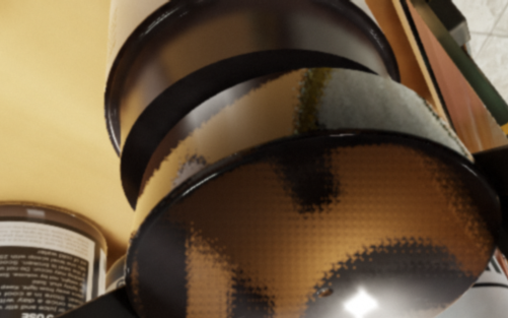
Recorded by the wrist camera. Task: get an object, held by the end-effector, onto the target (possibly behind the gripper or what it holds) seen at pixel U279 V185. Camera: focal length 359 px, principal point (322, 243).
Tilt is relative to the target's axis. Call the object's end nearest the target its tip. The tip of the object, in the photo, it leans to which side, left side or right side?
right
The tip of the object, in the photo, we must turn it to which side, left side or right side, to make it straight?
left
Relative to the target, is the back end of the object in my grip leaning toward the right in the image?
No
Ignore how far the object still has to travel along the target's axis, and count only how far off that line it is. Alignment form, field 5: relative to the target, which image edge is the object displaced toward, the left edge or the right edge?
Right edge
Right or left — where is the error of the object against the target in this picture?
Right
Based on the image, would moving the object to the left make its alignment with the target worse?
No
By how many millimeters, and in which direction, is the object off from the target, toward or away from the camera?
6.6 mm away from the camera
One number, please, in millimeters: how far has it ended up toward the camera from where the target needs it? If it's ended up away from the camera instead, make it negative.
-6.6 mm
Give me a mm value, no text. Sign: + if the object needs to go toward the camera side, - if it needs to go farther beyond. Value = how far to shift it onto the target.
6.6
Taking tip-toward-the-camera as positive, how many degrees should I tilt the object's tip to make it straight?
10 degrees
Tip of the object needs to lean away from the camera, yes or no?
No
